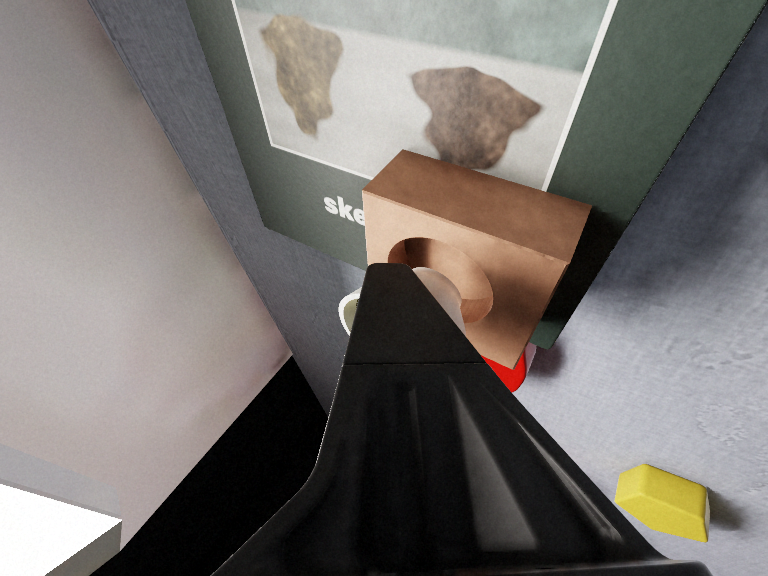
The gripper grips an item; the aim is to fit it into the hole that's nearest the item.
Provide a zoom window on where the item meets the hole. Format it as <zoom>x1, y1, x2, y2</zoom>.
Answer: <zoom>330, 140, 560, 370</zoom>
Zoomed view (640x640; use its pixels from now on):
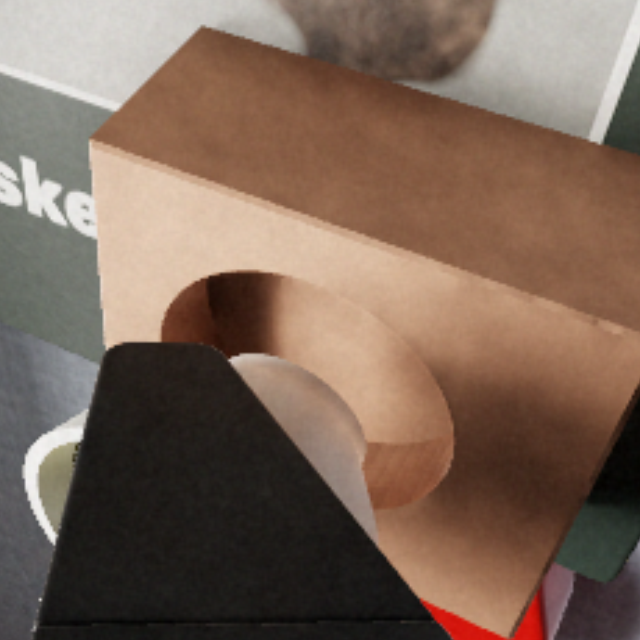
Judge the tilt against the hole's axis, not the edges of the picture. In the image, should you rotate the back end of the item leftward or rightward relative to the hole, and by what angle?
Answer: Rightward, 2°
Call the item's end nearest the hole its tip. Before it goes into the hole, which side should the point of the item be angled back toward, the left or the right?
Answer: It should be angled back toward the left.
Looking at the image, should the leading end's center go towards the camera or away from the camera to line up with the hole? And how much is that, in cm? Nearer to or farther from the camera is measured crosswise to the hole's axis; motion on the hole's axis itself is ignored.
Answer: 0.19 cm away
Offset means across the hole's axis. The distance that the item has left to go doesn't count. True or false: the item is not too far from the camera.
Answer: True
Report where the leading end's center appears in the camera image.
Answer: (287, 419)
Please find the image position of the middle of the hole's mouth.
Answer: (298, 399)
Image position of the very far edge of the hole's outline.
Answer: (251, 472)
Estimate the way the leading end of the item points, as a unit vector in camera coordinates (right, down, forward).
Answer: [0.54, -0.67, 0.51]
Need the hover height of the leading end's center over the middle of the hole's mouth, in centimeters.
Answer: 0.48
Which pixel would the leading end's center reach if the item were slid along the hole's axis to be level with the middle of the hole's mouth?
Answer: (305, 392)
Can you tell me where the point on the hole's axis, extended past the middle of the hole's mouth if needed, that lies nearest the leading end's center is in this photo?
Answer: (280, 426)
